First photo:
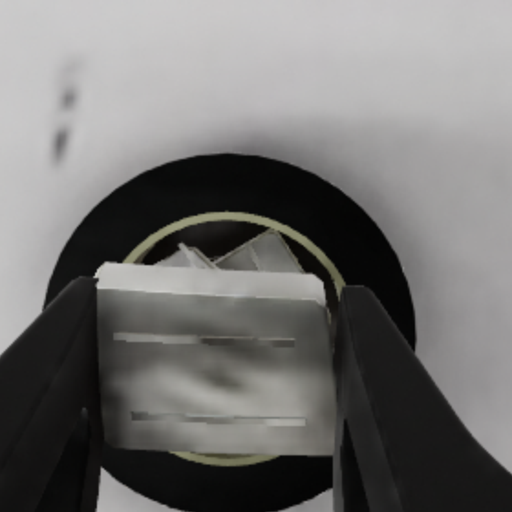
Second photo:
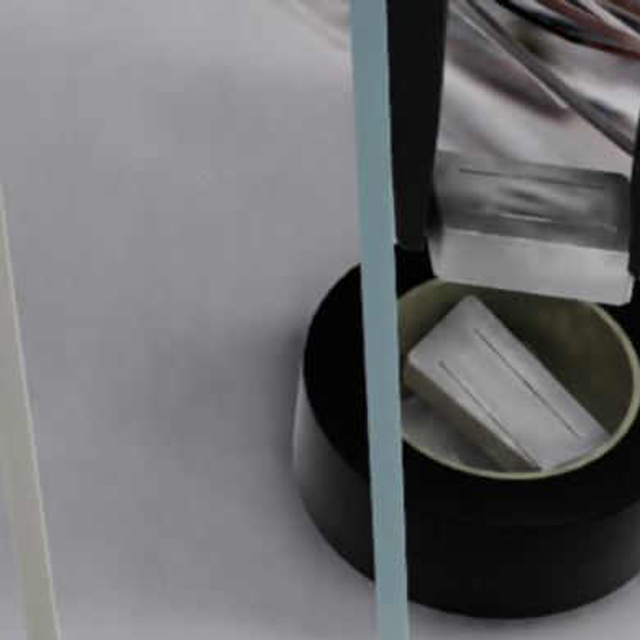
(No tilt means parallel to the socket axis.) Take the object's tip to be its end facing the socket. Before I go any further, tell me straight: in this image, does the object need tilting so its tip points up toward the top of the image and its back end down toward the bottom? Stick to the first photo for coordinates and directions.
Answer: No

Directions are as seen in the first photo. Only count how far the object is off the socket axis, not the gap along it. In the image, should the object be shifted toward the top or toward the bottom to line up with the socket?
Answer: Toward the bottom

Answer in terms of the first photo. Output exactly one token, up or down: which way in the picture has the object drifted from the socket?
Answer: up

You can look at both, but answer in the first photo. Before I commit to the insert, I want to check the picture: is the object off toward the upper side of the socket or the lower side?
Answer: It's off toward the upper side in the picture.
